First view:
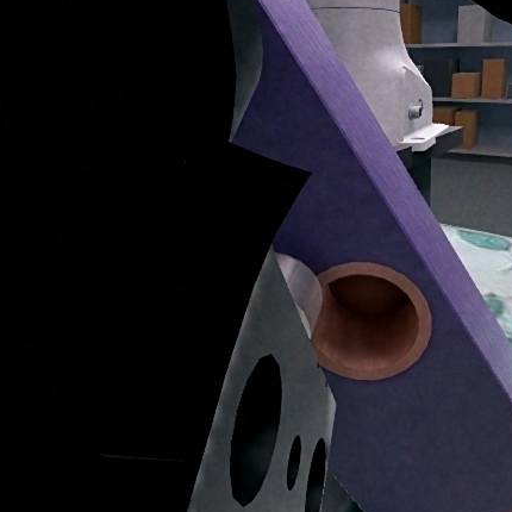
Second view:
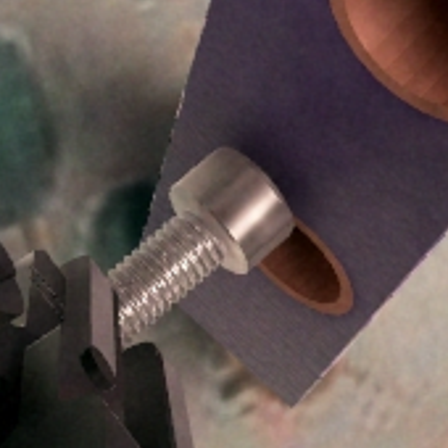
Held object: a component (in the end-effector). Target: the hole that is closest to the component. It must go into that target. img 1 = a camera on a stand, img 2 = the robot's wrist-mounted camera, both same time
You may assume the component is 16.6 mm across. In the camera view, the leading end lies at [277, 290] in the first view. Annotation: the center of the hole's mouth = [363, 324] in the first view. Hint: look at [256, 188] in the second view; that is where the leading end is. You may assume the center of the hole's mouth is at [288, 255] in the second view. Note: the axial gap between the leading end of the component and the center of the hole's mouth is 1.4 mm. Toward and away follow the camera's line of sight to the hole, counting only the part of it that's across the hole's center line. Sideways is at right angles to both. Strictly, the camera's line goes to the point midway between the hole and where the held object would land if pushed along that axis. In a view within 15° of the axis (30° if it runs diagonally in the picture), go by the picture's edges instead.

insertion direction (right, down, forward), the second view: [0.67, -0.65, 0.37]
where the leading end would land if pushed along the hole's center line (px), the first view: [279, 286]
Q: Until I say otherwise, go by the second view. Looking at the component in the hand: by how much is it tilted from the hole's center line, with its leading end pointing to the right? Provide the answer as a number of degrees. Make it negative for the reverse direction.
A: 4
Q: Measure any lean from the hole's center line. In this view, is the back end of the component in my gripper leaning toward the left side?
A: Yes
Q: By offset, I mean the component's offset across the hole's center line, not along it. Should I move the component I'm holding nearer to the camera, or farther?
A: I should move it farther.
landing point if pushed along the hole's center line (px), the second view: [262, 182]
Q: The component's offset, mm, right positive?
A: -10.6 mm
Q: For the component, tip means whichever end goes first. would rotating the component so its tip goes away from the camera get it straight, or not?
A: yes
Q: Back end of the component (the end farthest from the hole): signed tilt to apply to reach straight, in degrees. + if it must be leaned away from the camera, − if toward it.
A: -6°
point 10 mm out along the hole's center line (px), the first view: [356, 358]
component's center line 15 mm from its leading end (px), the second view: [182, 252]
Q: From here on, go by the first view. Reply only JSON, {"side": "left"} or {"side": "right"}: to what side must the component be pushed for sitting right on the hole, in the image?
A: {"side": "right"}
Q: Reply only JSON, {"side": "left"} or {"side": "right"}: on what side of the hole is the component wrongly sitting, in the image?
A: {"side": "left"}
